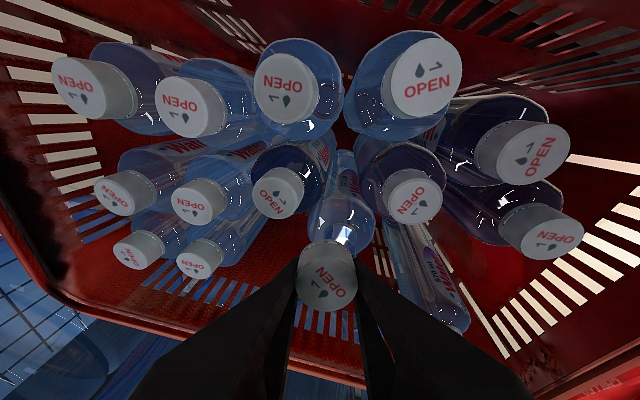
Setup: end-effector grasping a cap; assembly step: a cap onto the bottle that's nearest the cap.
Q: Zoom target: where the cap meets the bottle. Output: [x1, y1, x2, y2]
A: [260, 160, 400, 300]
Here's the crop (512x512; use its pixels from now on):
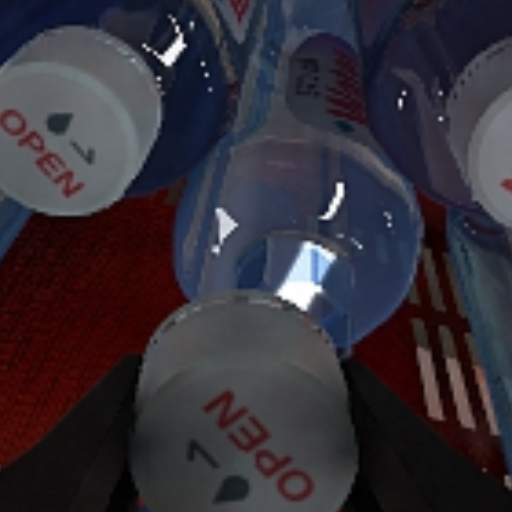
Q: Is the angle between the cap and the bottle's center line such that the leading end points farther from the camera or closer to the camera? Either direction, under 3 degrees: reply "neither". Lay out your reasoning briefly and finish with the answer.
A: If it were straight, the cap would be seen about 45° from end-on
It's seen about 31° from end-on
Its back end leans 45 - 31 = 14° closer to the camera, so its leading end points farther from the camera
Final answer: Farther
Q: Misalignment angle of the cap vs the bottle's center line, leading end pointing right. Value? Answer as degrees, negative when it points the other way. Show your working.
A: Leading end at (240, 381)
10 mm back along its center line: (242, 418)
If it were straight, that would be at (234, 431)
The difference has a component of 6.9 px right
At about 6.8 px/mm, that's 6.9 / 6.8 = 1.0 mm
Its back end leans asin(1.0 / 10) = 6° that way, so its leading end points left
Final answer: -6
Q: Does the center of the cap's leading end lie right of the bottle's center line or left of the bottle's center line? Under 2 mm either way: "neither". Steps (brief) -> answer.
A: Leading end at (240, 381), bottle at (290, 332)
Gap along the axis ≈ 26.9 mm
Pushed straight on, it lands at (253, 279)
Its miss has a component of 41.0 px left
Scale that way ≈ 5.07 px/mm
Offset = 41.0 / 5.07 = 8.1 mm
Final answer: Left
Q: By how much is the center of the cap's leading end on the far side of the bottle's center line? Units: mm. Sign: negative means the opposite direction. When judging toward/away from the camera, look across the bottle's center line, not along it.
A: -12.2
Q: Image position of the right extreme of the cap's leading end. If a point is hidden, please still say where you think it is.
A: (340, 387)
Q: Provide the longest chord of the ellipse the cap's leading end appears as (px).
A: 200 px
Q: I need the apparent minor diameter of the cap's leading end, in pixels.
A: 180 px
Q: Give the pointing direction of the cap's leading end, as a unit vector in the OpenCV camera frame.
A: [0.01, -0.22, 0.98]
